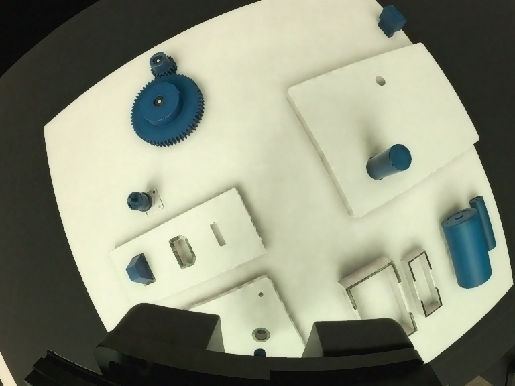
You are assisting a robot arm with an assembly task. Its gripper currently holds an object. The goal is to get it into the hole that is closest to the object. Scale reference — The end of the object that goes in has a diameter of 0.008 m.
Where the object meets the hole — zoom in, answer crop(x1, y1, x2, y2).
crop(220, 280, 320, 380)
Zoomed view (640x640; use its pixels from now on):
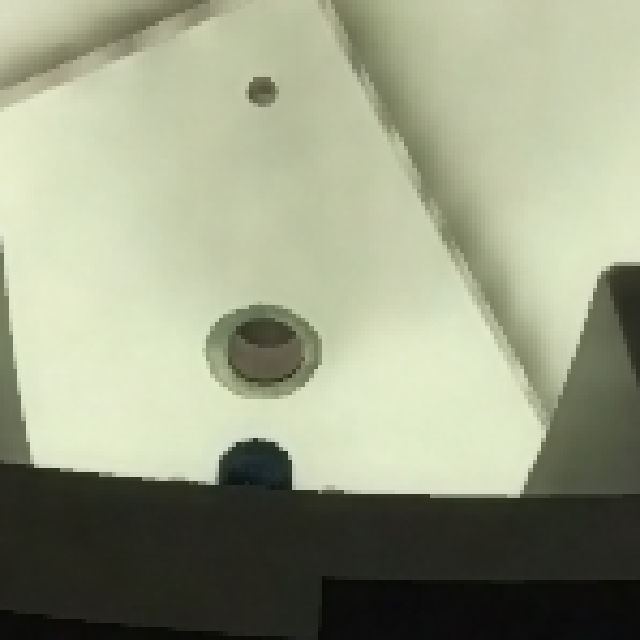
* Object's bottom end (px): (255, 468)
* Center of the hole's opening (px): (264, 352)
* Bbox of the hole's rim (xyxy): [225, 318, 304, 384]
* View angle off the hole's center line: 27°
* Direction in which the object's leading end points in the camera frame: [0.04, 0.16, 0.99]
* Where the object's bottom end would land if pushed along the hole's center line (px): (260, 407)
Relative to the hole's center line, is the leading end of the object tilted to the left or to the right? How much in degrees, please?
Hard to tell from this view: somewhere between 19° left and 13° right. A closer look or another angle would help.
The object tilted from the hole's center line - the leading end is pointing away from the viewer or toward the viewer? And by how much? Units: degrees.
Can't tell exactly from this view: somewhere between 6° toward and 27° away. I'd look again from closer, or from another side.
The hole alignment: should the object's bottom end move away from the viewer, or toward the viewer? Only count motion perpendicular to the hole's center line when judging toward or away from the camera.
Toward
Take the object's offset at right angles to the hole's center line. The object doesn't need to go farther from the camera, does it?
No, it doesn't.
